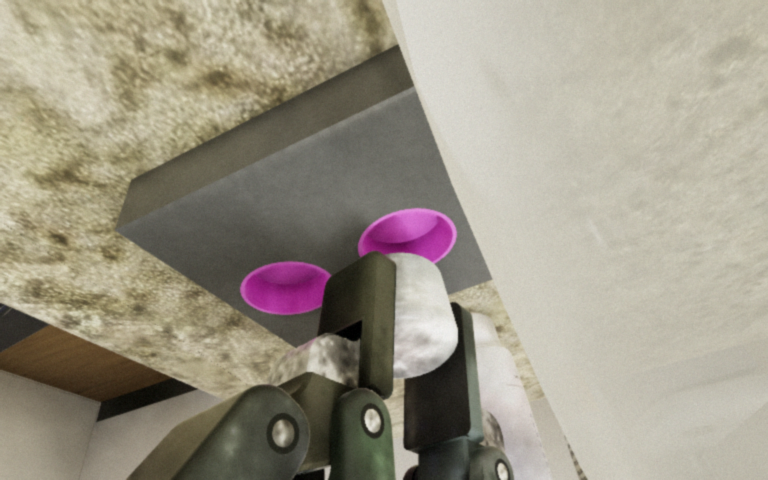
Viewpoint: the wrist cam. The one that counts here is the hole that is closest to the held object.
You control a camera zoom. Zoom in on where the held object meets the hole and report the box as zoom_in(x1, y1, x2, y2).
zoom_in(230, 130, 500, 400)
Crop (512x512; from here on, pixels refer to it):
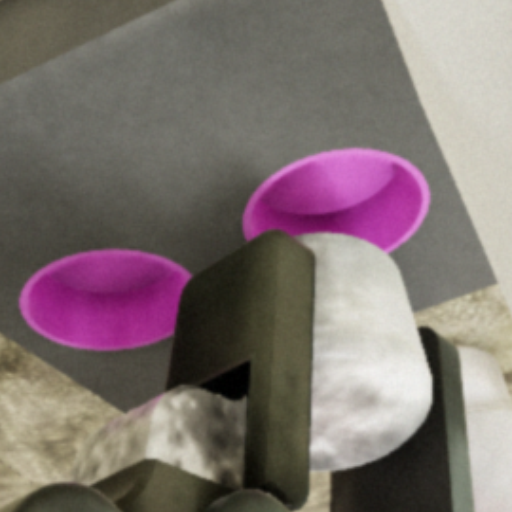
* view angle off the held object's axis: 46°
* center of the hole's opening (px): (336, 215)

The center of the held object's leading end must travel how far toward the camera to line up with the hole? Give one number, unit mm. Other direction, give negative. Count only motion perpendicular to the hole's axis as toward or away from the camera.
-5.3

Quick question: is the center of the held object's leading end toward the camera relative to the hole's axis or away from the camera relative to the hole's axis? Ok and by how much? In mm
toward, 5.3 mm

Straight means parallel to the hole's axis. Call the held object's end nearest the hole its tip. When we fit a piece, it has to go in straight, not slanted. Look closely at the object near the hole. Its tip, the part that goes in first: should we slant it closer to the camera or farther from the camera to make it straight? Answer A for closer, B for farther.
A

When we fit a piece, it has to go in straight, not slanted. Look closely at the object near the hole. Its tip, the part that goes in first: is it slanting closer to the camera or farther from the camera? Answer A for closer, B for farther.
B
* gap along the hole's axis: 20.0 mm
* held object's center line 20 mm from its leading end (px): (331, 406)
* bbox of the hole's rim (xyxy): [250, 155, 421, 267]
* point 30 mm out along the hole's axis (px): (372, 365)
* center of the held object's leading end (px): (312, 301)
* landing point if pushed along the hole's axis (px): (293, 205)

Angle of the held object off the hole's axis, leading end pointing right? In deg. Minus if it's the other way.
0
